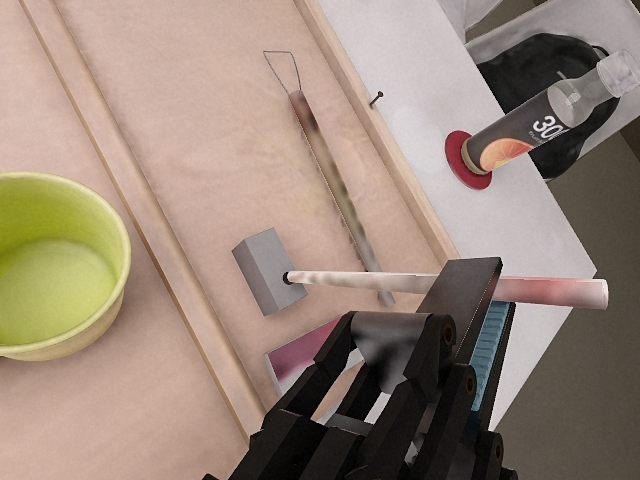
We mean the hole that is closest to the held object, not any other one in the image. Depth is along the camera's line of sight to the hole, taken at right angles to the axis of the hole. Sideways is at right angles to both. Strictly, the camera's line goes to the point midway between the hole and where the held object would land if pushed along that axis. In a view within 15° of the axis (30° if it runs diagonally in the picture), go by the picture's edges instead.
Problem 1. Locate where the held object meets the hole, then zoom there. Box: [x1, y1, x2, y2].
[250, 220, 350, 320]
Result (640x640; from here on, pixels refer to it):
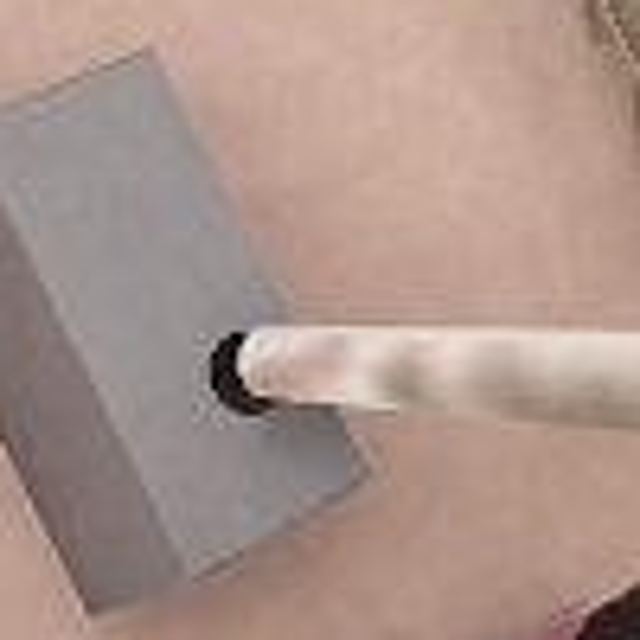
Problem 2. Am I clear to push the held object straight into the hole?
Not yet. Tilt the held object's tail end 18 degrees up in the image and 5 degrees closer to the camera, pivoting on its leading end. Then push it straight in.
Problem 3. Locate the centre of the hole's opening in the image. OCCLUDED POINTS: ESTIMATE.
x=247, y=373
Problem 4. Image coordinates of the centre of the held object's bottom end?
x=268, y=361
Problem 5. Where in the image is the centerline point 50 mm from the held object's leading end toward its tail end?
x=570, y=378
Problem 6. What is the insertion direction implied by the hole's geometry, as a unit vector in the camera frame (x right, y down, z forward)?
[-0.49, 0.30, 0.82]
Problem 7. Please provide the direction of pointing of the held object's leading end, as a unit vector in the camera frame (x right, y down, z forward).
[-0.66, 0.04, 0.75]
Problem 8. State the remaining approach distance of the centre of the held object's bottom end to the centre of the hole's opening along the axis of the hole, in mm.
6.9 mm
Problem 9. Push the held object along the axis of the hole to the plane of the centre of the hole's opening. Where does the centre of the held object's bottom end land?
x=243, y=374
